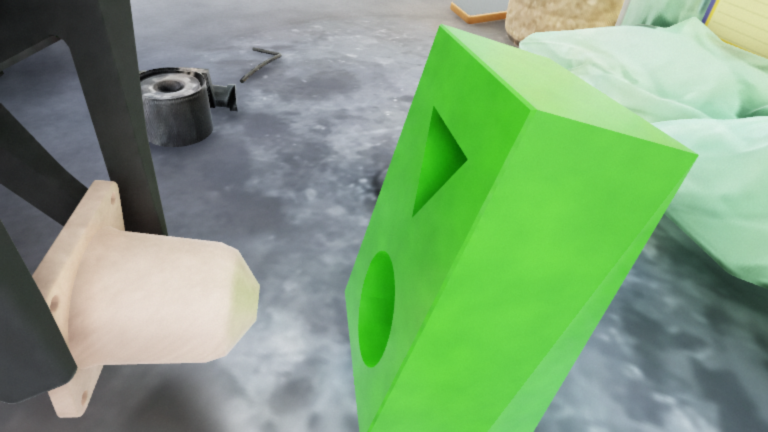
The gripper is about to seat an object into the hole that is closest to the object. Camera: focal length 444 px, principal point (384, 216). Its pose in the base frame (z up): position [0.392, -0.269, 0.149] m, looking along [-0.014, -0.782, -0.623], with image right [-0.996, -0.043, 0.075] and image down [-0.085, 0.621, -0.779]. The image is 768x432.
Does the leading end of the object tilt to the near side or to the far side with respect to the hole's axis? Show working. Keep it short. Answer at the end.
If it were straight, the object would be seen about 87° from end-on
It's seen about 90° from end-on
Its tail end leans 90 - 87 = 3° to the far side, so its leading end points to the near side
=> near side
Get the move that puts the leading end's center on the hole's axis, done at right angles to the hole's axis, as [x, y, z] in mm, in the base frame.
[-0.5, -0.7, 2.6]
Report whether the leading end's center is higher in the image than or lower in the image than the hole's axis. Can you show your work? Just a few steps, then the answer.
Leading end at (257, 302), hole at (374, 307)
Gap along the axis ≈ 32.0 mm
Pushed straight in, it lands at (372, 315)
Its miss has a component of 7.9 px toward the bottom of the picture
Scale that way ≈ 3.58 px/mm
Offset = 7.9 / 3.58 = 2.2 mm
=> lower
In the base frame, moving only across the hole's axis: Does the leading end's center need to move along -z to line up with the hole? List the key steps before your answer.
Move toward the bottom of the picture ≈ -2.2 mm, along [0.03, 0.77, -0.63]
Move to the far side ≈ -1.7 mm, along [0.29, -0.61, -0.74]
z: -2.2 × -0.63 + -1.7 × -0.74 = 2.6 mm
=> no
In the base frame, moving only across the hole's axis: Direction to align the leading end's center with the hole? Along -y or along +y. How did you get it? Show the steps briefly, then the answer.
Move toward the bottom of the picture ≈ -2.2 mm, along [0.03, 0.77, -0.63]
Move to the far side ≈ -1.7 mm, along [0.29, -0.61, -0.74]
y: -2.2 × 0.77 + -1.7 × -0.61 = -0.7 mm
=> -y
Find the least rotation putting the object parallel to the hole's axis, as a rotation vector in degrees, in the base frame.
[1, -5, -1]
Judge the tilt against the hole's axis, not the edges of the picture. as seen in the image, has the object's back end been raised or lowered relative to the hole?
it's been lowered.
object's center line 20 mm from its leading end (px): (176, 299)
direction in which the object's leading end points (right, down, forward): [0.96, 0.10, 0.25]
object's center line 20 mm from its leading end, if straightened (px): (177, 294)
